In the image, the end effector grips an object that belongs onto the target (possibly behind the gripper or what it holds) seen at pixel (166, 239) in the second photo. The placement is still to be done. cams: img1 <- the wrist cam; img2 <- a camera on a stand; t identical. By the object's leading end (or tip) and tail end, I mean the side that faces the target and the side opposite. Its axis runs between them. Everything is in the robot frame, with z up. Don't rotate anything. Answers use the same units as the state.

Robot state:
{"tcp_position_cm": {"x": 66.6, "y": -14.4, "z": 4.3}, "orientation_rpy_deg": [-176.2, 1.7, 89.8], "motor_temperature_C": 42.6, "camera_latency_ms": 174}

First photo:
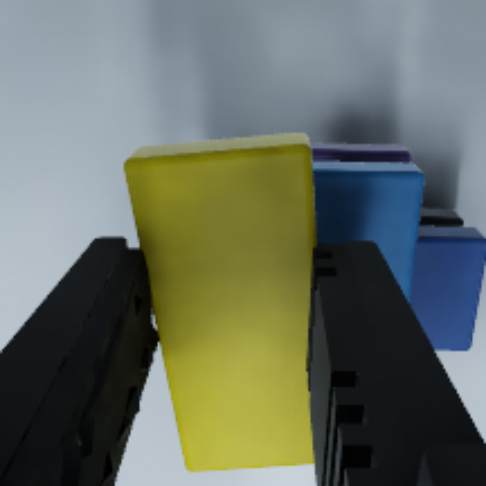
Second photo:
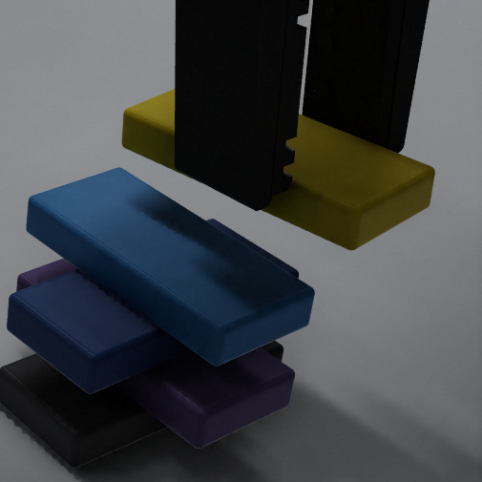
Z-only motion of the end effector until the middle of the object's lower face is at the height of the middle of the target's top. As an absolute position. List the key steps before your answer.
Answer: Now at {"x": 66.6, "y": -14.4, "z": 4.3}
Move by {"x": 0.0, "y": 0.0, "z": -1.0}
x: 66.6 + 0.0 = 66.6
y: -14.4 + 0.0 = -14.4
z: 4.3 - 1.0 = 3.3
Answer: {"x": 66.6, "y": -14.4, "z": 3.3}
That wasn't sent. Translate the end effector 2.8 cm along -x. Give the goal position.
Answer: {"x": 63.8, "y": -14.4, "z": 4.3}
